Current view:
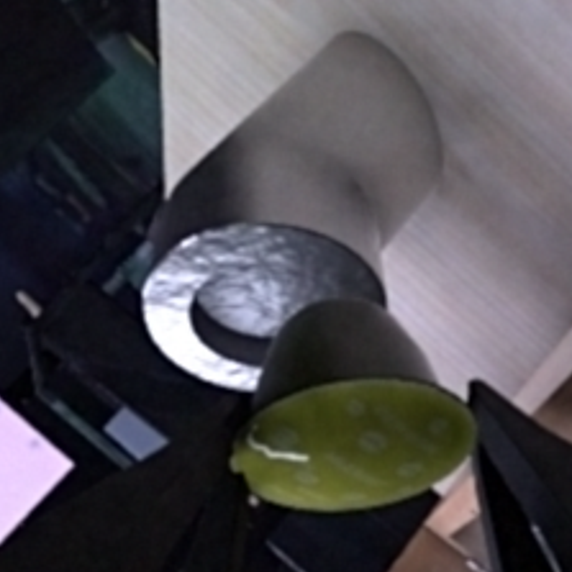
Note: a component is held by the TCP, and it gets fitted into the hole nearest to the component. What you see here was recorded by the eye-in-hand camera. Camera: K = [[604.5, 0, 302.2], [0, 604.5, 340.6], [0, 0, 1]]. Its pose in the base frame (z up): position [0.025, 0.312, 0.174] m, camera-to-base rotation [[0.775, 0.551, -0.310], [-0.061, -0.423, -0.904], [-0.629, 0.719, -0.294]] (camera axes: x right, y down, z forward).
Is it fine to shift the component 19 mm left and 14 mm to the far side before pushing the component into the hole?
No. Tilt the component's back end 4° left, pivoting on its leading end. Then make that move, and slide it straight in.

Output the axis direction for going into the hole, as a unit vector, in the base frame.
[-0.63, -0.27, -0.73]

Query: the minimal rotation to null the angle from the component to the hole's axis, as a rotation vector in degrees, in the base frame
[1, -4, 1]

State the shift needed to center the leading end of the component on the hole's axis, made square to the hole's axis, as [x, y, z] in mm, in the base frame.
[-12.7, -12.6, 15.5]

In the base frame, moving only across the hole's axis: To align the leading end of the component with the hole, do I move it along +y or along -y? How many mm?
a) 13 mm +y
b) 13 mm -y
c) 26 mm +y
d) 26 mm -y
b
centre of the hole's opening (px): [266, 321]
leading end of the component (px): [336, 334]
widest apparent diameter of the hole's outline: 157 px
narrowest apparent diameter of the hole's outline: 106 px
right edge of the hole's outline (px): [344, 320]
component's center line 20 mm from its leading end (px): [345, 398]
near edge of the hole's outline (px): [262, 262]
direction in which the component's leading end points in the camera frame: [-0.08, -0.76, 0.65]
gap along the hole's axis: 18 mm
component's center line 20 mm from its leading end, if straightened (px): [340, 398]
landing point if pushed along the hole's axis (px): [333, 285]
